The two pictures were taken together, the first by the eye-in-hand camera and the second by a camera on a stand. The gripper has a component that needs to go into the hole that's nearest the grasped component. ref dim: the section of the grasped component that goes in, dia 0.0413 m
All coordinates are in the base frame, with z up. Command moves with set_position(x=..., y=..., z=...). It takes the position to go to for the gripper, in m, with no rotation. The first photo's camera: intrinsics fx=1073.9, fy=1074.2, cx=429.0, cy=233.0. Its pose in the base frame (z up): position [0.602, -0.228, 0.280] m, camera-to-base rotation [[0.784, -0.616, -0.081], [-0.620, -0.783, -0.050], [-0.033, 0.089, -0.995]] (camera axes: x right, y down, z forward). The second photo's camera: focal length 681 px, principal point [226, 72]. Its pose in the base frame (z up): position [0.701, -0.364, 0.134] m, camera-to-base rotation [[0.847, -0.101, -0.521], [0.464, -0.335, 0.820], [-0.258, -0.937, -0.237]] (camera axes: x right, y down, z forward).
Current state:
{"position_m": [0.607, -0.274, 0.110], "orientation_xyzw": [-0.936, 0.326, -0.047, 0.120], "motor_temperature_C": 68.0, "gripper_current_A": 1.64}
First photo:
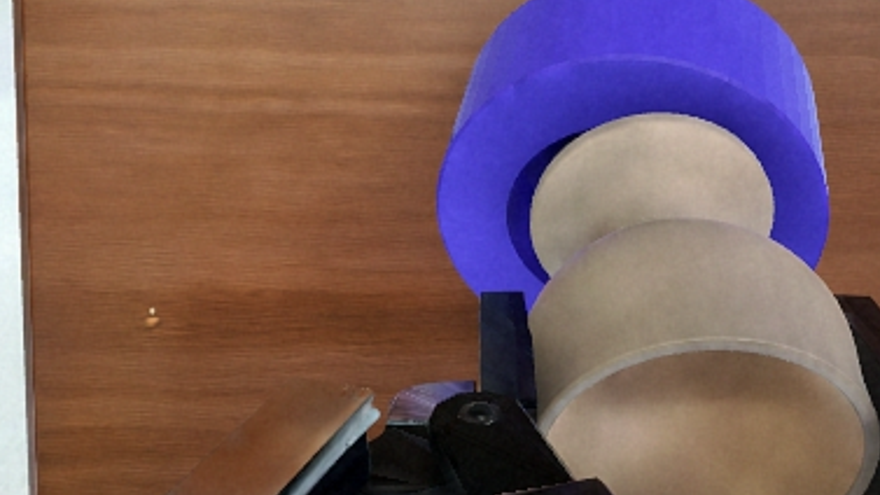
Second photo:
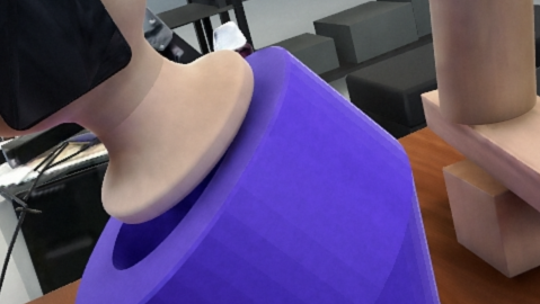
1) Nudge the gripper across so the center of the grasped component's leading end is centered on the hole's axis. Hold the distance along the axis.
set_position(x=0.601, y=-0.276, z=0.105)
